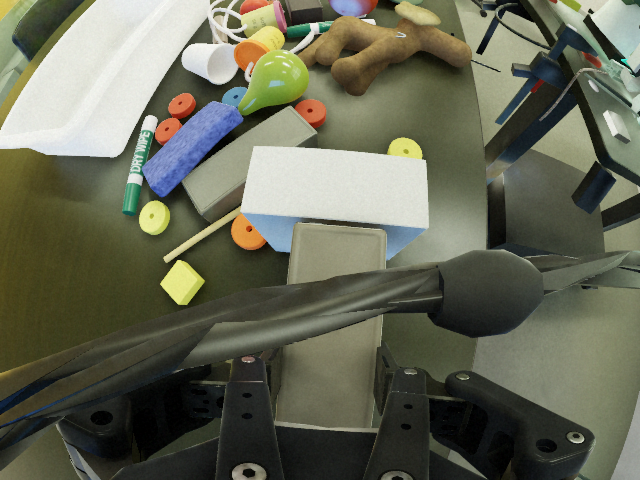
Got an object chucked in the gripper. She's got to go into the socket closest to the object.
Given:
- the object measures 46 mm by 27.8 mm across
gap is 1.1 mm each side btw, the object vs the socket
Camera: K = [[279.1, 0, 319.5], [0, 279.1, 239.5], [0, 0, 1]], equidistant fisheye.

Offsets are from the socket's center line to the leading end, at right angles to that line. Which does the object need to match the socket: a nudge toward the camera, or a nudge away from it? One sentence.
It needs a nudge away from the camera.

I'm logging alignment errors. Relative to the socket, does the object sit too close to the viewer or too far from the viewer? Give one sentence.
It sits too close to the viewer.
